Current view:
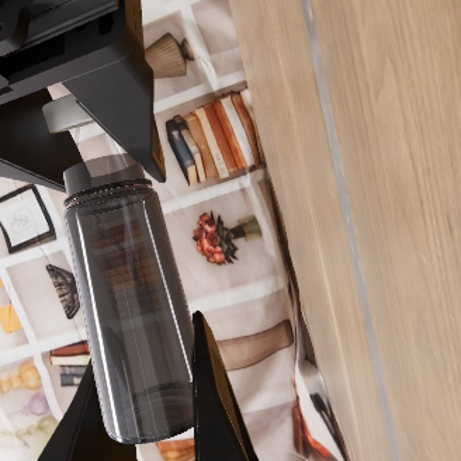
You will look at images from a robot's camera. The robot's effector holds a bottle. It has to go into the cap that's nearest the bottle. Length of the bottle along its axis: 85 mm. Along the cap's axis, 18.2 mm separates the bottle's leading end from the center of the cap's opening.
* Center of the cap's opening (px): (92, 121)
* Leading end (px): (102, 166)
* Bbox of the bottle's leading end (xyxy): [63, 153, 140, 178]
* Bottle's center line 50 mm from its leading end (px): (133, 301)
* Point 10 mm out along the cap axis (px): (99, 144)
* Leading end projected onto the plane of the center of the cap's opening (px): (88, 121)
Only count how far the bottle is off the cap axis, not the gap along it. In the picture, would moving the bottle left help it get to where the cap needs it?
No
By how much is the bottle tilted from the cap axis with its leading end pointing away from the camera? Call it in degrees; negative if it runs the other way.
18
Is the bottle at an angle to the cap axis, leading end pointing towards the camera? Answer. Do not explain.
No
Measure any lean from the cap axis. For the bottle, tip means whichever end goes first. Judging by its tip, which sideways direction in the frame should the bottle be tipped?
Left
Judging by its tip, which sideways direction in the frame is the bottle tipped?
Right
